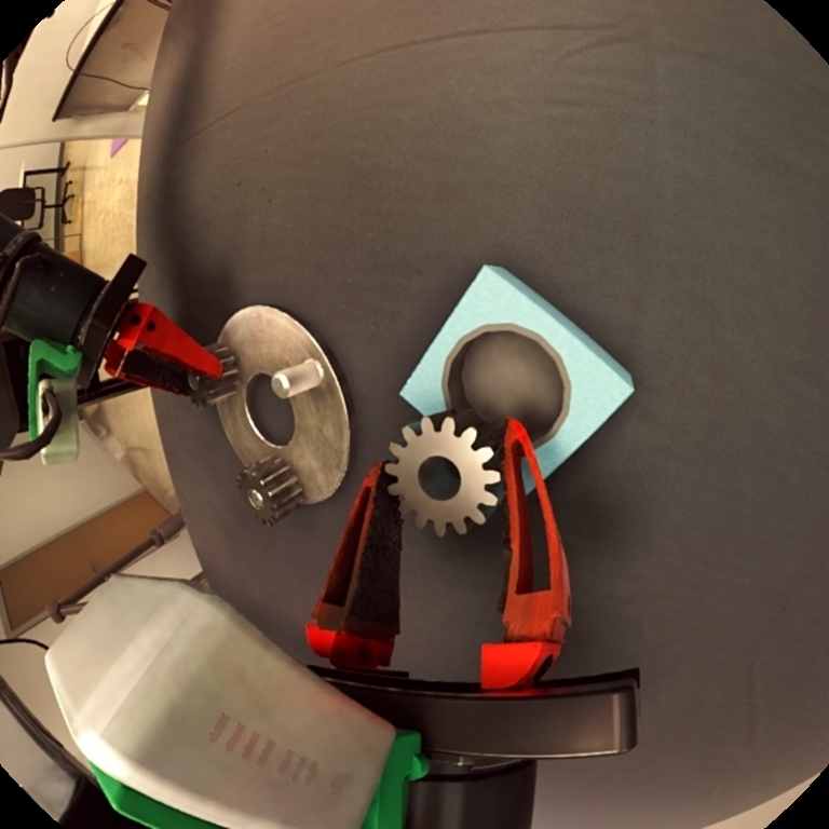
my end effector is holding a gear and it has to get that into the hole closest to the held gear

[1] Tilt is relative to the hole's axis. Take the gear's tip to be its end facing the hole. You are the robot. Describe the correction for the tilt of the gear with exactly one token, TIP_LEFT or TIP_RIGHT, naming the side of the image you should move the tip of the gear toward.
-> TIP_RIGHT
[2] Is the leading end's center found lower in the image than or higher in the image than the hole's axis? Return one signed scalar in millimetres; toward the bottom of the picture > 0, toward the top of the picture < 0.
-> 29.3
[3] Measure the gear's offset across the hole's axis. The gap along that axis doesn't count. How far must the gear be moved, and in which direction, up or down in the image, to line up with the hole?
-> 29.3 mm up
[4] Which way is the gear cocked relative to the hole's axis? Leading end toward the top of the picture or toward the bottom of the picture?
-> Down
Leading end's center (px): [463, 461]
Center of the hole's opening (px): [503, 391]
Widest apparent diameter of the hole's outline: 122 px
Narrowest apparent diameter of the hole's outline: 111 px
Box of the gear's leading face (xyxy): [414, 408, 515, 511]
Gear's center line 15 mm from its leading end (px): [449, 471]
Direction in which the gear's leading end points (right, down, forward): [0.44, -0.11, 0.89]
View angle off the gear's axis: 23°
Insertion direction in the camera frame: [0.48, -0.32, 0.82]
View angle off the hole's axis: 22°
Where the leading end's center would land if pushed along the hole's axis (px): [469, 455]
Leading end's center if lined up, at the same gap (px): [498, 396]
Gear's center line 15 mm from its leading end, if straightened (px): [447, 479]
